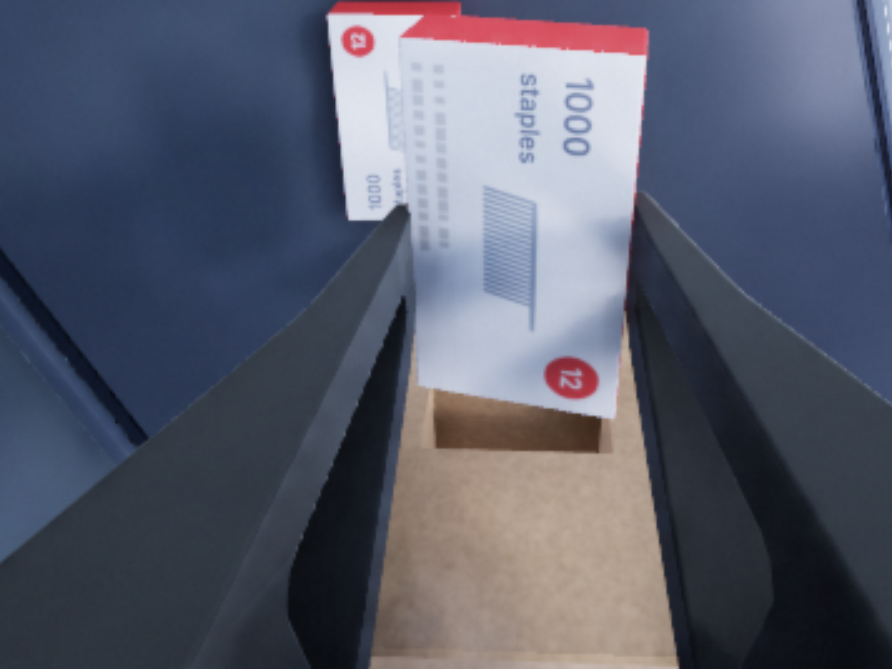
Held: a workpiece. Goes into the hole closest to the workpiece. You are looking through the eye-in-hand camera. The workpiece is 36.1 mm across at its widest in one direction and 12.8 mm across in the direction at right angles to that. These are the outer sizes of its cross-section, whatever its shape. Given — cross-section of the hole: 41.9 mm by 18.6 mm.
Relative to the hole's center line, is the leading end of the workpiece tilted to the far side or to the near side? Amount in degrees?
near side, 1°
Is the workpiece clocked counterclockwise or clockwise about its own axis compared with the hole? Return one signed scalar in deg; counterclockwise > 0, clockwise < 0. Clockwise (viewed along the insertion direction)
-10
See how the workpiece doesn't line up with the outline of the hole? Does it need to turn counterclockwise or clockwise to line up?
counterclockwise
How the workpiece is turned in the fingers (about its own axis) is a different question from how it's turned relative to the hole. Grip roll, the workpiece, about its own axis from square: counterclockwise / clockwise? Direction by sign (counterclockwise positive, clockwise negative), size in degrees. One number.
-11
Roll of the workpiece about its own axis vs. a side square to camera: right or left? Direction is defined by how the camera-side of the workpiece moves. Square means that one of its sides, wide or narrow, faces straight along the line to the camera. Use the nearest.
left
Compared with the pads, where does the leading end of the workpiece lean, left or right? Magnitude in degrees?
left, 1°
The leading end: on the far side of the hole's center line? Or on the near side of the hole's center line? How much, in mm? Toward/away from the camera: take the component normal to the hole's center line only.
near side, 18 mm
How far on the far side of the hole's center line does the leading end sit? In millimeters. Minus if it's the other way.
-18
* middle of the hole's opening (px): (517, 414)
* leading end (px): (520, 375)
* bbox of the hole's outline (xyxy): [419, 378, 613, 453]
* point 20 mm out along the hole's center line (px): (518, 346)
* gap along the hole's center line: 30 mm
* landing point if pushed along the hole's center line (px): (517, 488)
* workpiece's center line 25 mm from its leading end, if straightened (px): (522, 265)
